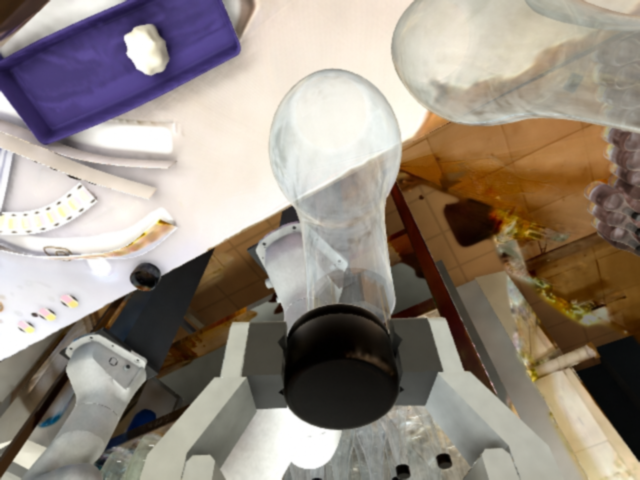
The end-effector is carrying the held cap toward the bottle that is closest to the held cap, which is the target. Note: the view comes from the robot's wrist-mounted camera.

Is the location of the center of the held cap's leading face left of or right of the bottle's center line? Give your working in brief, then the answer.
Leading end at (337, 344), bottle at (353, 331)
Gap along the axis ≈ 4.6 mm
Pushed straight on, it lands at (337, 332)
Its miss has a component of 16.5 px left
Scale that way ≈ 3.32 px/mm
Offset = 16.5 / 3.32 = 5.0 mm
=> Left
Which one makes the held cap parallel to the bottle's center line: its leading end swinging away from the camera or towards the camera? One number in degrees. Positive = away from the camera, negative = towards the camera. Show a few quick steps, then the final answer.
If it were straight, the held cap would be seen about 47° from end-on
It's seen about 44° from end-on
Its tail end leans 47 - 44 = 3° towards the camera, so its leading end points away from the camera
=> -3
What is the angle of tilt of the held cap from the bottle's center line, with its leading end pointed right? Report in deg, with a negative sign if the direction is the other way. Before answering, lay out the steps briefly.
Leading end at (337, 344)
10 mm back along its center line: (339, 371)
If it were straight, that would be at (339, 372)
The difference has a component of 0.5 px right
At about 3.74 px/mm, that's 0.5 / 3.74 = 0.1 mm
Its tail end leans asin(0.1 / 10) = 1° that way, so its leading end points left
=> -1
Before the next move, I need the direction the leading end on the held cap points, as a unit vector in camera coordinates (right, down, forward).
[-0.01, -0.47, 0.88]
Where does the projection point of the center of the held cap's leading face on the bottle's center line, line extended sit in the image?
(355, 343)
